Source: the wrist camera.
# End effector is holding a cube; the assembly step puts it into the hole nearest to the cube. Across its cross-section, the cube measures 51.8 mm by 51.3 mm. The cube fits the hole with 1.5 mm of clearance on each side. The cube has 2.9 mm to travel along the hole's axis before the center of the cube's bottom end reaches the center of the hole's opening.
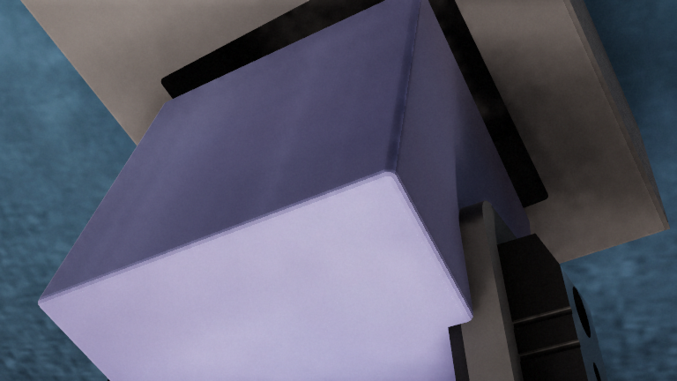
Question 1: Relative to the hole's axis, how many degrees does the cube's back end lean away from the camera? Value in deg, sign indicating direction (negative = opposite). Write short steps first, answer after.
Leading end at (354, 164)
30 mm back along its center line: (329, 273)
If it were straight, that would be at (328, 272)
The difference has a component of 1.0 px away from the camera
At about 4.89 px/mm, that's 1.0 / 4.89 = 0.2 mm
Its back end leans asin(0.2 / 30) = 0° that way
=> 0
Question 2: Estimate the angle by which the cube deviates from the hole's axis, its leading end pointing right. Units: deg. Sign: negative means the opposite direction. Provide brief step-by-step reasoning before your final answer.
Leading end at (354, 164)
30 mm back along its center line: (329, 273)
If it were straight, that would be at (328, 272)
The difference has a component of 1.9 px right
At about 6.57 px/mm, that's 1.9 / 6.57 = 0.3 mm
Its back end leans asin(0.3 / 30) = 1° that way, so its leading end points left
=> -1
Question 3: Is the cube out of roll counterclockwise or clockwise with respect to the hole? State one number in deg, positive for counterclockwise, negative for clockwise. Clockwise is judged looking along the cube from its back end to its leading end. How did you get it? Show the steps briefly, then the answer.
Across its leading end, its midline runs from (239, 207) to (485, 114)
Matched to the hole, that would run from (241, 210) to (483, 110)
So it's rolled about 2° clockwise
=> -2
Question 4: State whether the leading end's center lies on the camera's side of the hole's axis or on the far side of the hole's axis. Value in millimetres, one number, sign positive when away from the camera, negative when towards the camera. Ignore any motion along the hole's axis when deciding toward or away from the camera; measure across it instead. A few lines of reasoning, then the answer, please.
Leading end at (354, 164), hole at (360, 140)
Gap along the axis ≈ 2.9 mm
Pushed straight in, it lands at (356, 155)
Its miss has a component of 15.8 px away from the camera
Scale that way ≈ 4.56 px/mm
Offset = 15.8 / 4.56 = 3.5 mm
=> 3.5
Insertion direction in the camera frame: [0.15, -0.57, 0.81]
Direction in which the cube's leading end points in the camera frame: [0.14, -0.58, 0.80]
